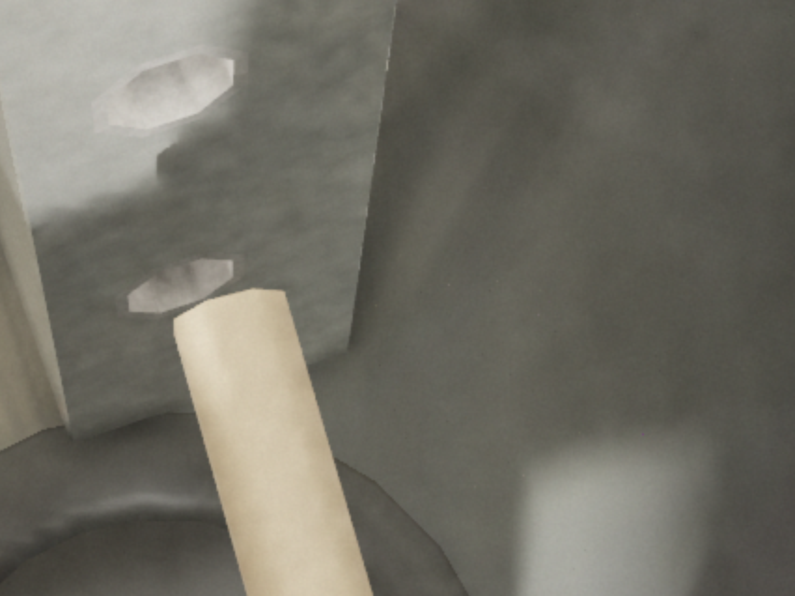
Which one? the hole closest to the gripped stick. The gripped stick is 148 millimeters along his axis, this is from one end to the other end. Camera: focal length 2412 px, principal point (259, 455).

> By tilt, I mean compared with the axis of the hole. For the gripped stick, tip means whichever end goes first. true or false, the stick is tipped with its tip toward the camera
true

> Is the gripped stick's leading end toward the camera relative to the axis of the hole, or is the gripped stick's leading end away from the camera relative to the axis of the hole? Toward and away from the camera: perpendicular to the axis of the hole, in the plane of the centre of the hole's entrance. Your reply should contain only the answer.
Toward

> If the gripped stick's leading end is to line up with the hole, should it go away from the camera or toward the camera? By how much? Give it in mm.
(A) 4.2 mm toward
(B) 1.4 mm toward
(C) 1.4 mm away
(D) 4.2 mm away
D

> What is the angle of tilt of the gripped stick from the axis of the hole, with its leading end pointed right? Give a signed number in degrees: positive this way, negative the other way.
5

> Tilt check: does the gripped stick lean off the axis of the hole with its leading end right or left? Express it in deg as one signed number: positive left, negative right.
-5

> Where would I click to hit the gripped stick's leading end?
(228, 312)

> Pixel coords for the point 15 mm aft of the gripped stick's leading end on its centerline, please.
(273, 469)

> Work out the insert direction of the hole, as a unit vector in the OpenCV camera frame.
[-0.34, -0.90, 0.28]

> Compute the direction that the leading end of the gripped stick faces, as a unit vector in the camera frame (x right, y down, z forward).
[-0.27, -0.94, 0.23]

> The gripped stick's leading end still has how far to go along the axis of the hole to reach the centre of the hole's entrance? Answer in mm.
23.9 mm

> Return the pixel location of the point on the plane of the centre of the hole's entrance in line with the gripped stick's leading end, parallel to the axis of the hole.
(141, 82)
